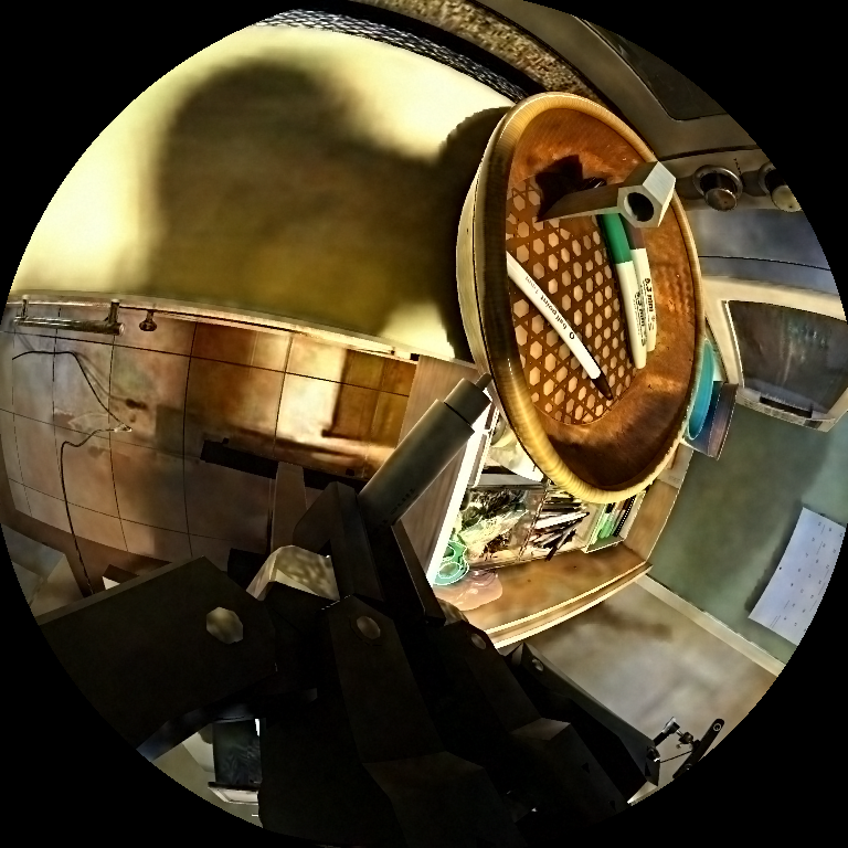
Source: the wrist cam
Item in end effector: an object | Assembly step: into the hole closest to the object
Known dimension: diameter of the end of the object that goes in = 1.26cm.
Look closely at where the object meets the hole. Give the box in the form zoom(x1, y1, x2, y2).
zoom(240, 60, 750, 570)
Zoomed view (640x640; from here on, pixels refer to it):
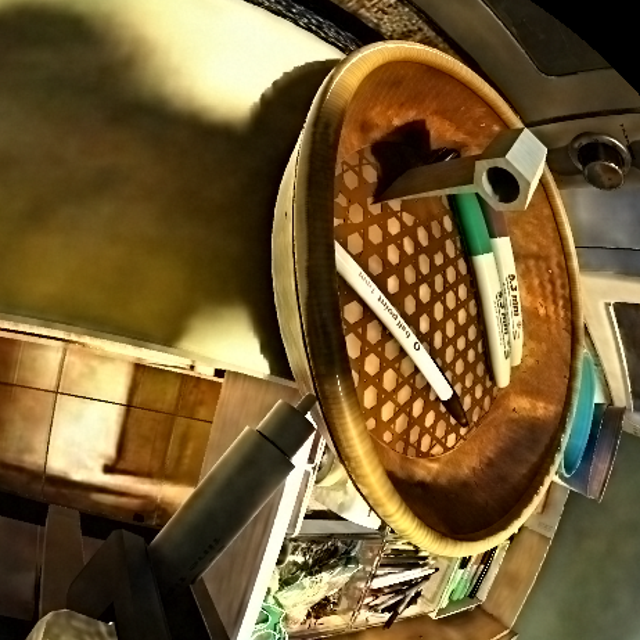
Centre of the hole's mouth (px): [500, 185]
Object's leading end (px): [314, 394]
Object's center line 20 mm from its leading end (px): [248, 472]
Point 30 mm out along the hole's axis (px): [477, 220]
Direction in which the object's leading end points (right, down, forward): [0.65, -0.76, -0.03]
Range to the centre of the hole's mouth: 15.5 cm
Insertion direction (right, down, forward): [0.64, -0.77, 0.06]
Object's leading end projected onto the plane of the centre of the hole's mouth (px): [491, 166]
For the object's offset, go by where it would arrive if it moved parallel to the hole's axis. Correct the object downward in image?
Yes
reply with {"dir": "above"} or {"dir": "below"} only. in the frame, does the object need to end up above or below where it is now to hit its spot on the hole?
{"dir": "below"}
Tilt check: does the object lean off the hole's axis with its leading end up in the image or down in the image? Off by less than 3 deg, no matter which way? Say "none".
Up
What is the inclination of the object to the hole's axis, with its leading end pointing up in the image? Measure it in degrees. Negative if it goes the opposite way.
5
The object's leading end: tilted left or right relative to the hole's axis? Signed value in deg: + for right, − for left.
1
